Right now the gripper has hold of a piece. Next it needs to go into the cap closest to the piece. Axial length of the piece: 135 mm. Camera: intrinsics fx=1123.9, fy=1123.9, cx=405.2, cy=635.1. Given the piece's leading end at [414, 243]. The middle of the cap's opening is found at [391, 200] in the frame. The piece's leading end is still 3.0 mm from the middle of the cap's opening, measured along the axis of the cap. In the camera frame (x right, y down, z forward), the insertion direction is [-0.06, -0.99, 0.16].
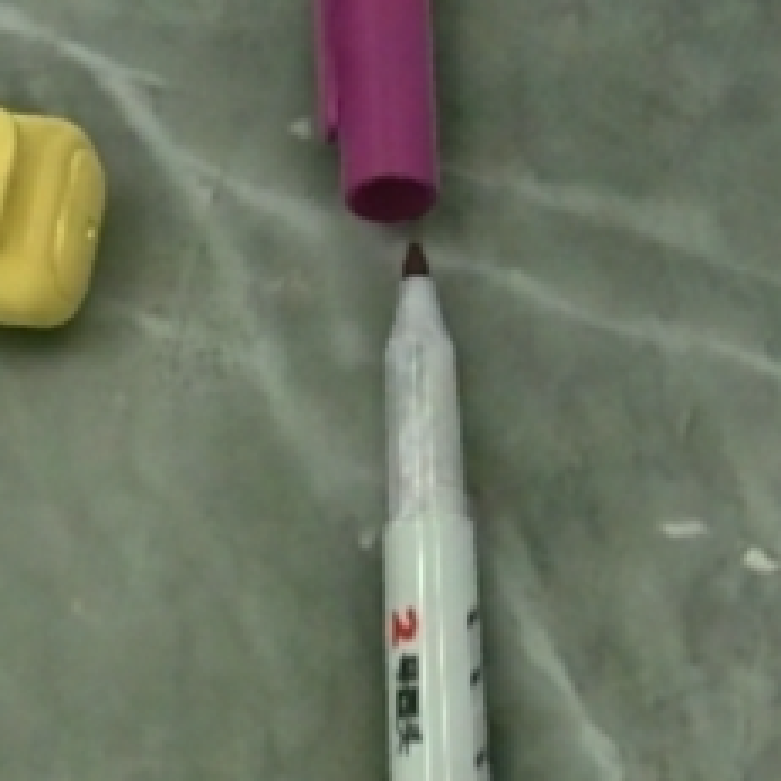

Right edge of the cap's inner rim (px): [432, 197]
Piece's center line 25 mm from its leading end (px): [423, 441]
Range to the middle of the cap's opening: 13.8 cm
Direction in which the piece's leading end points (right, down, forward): [-0.04, -0.98, 0.22]
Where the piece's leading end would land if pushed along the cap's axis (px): [413, 219]
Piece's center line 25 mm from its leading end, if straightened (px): [426, 446]
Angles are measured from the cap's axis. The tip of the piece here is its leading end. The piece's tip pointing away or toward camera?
away
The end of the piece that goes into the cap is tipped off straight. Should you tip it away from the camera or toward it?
toward
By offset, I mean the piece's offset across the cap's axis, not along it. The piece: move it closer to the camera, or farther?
Closer
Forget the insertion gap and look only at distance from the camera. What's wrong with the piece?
Too far from the camera.
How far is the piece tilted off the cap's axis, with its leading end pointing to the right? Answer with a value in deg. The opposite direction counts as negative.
0.8
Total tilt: 3.6°
